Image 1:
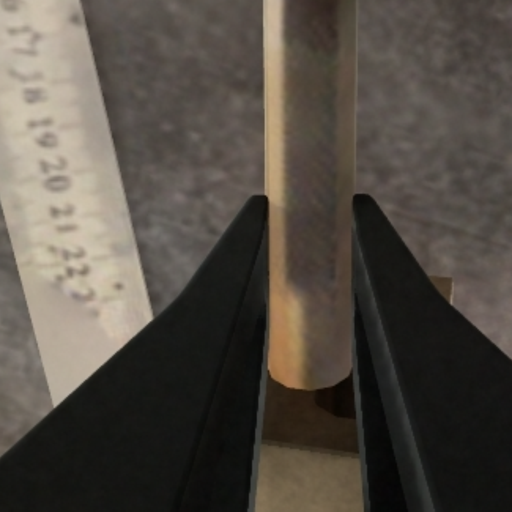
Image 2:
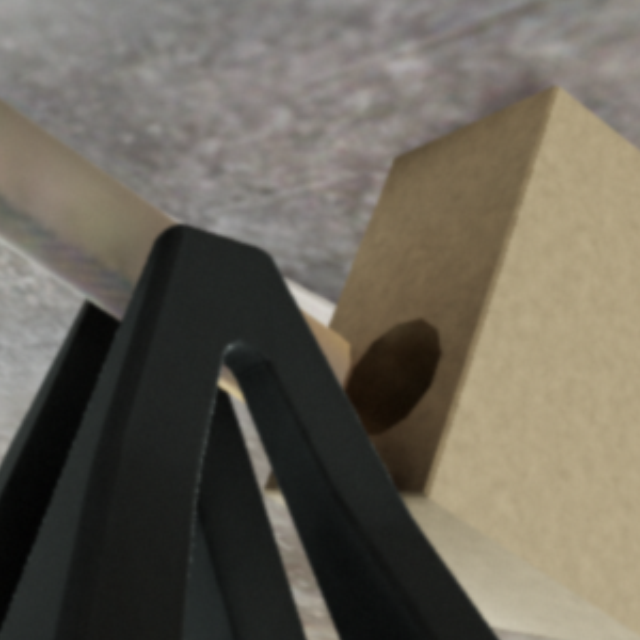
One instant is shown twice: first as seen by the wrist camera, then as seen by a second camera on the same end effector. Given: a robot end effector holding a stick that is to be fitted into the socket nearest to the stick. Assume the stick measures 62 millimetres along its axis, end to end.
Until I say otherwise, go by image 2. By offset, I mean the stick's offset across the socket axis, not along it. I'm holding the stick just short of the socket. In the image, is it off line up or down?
down

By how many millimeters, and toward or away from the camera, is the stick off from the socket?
5.8 mm away from the camera.

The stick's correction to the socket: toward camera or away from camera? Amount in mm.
Toward camera, 5.8 mm.
